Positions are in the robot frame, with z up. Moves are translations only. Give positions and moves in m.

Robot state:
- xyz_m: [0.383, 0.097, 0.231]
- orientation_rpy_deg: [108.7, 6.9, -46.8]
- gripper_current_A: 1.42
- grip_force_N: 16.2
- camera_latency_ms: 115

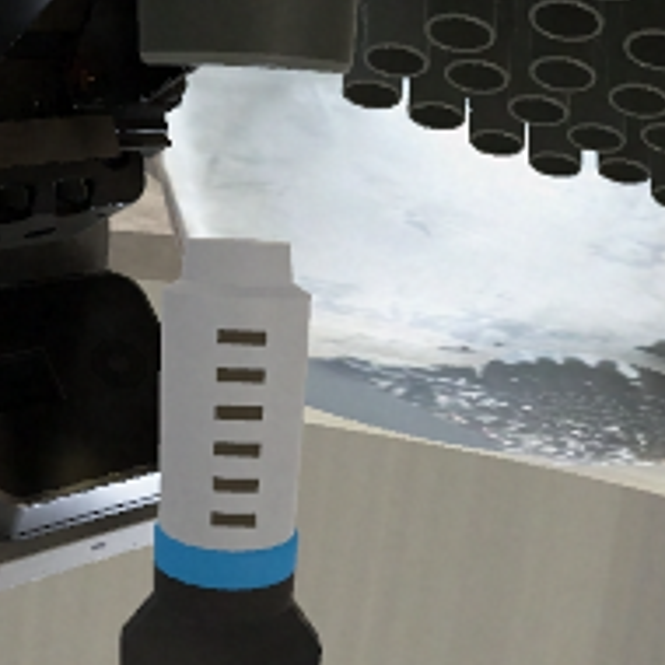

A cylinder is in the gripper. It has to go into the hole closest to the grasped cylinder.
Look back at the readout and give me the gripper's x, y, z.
[0.383, 0.097, 0.231]
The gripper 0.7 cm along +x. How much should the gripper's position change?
[0.007, 0.000, 0.000]
